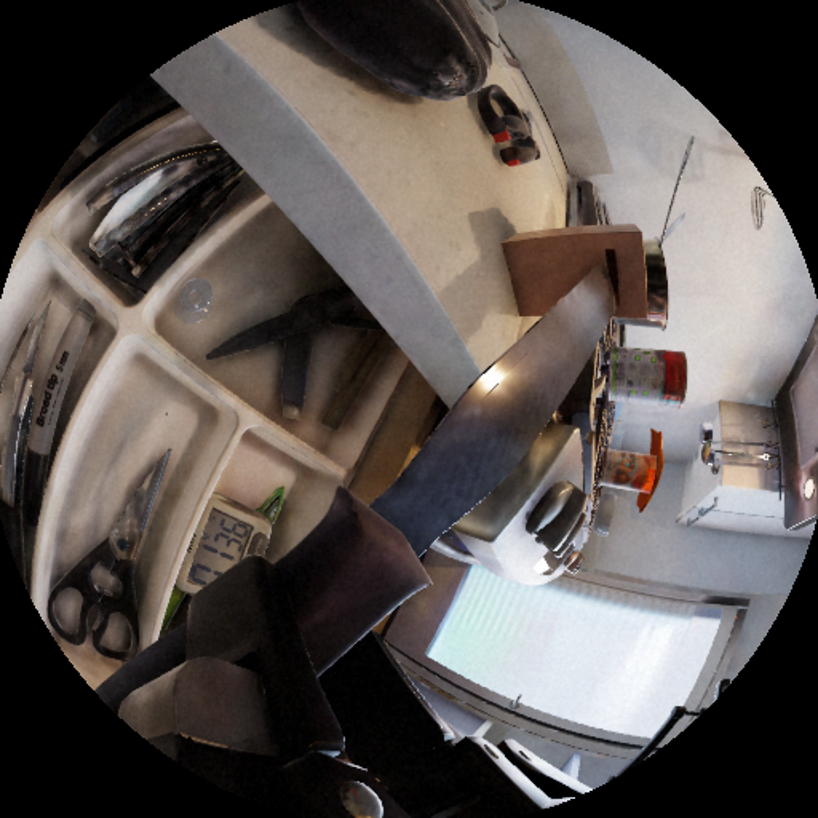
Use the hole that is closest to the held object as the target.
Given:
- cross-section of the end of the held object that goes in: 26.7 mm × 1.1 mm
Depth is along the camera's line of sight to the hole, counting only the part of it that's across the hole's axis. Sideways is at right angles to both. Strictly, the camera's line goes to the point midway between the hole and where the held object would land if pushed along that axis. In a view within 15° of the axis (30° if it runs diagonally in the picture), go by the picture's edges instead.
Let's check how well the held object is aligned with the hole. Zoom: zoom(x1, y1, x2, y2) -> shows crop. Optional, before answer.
zoom(520, 210, 700, 390)
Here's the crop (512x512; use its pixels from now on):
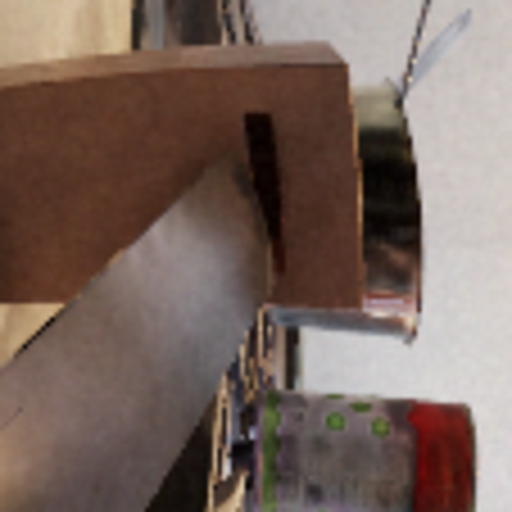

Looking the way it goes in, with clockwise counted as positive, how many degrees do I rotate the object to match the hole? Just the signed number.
+14

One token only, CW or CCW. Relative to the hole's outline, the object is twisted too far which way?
CCW

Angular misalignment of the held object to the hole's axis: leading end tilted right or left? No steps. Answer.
Right

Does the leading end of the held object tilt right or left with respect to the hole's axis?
Right

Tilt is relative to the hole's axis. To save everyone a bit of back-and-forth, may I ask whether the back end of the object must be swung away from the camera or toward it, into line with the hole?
Toward

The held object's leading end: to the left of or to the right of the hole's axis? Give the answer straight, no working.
Left

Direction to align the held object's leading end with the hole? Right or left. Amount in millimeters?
1.5 mm right

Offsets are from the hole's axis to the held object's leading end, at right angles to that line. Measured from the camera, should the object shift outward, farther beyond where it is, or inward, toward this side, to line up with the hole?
Inward

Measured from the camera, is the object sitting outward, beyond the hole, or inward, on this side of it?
Outward
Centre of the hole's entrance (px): (265, 195)
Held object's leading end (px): (258, 206)
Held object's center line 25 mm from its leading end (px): (230, 251)
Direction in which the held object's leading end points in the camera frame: [0.69, -0.61, 0.39]
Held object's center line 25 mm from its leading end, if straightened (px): (258, 248)
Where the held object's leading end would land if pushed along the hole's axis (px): (258, 203)
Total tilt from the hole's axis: 12°
